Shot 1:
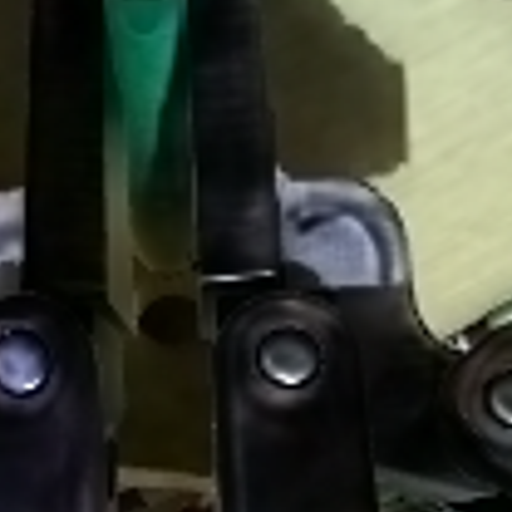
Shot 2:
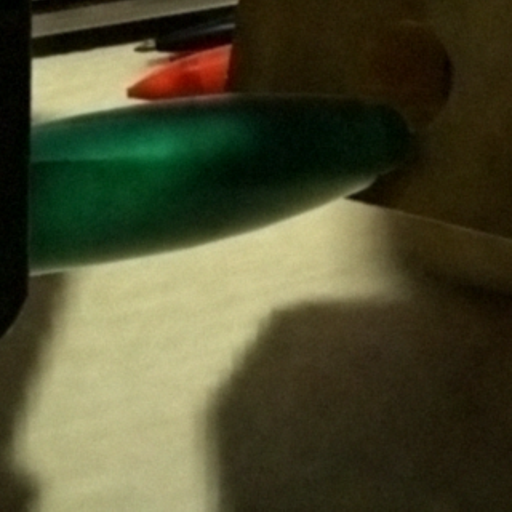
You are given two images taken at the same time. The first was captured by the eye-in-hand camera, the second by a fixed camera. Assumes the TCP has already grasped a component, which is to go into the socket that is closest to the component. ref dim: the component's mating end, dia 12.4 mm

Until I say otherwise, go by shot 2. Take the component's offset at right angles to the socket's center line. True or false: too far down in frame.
True
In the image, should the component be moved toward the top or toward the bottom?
Top
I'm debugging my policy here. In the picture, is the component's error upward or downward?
Downward
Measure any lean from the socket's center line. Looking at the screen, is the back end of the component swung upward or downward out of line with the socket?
downward
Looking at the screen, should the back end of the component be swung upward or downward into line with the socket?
upward
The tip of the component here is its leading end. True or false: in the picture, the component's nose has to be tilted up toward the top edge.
False
